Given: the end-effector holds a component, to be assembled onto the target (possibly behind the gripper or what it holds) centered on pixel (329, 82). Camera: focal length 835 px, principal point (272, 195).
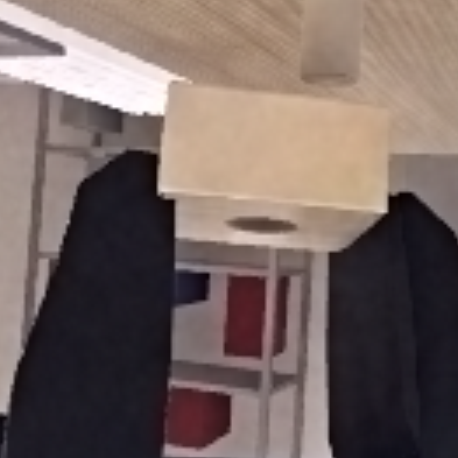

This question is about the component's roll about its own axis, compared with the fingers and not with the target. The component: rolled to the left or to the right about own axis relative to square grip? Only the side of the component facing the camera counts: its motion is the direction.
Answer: Left

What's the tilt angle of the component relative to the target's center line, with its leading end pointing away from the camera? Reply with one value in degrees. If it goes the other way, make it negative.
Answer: 12

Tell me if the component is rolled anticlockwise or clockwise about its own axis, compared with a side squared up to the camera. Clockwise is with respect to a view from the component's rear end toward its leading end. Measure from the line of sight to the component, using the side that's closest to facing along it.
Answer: Clockwise

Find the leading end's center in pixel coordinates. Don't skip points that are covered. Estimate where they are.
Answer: (267, 126)

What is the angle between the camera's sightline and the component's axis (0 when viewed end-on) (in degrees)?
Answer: 71°

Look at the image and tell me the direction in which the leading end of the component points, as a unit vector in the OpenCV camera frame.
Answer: [0.06, -0.97, 0.25]

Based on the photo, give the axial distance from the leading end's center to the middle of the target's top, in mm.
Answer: 7.6 mm

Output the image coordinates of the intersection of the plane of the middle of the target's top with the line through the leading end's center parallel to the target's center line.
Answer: (270, 75)

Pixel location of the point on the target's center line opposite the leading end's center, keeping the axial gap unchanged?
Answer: (326, 132)
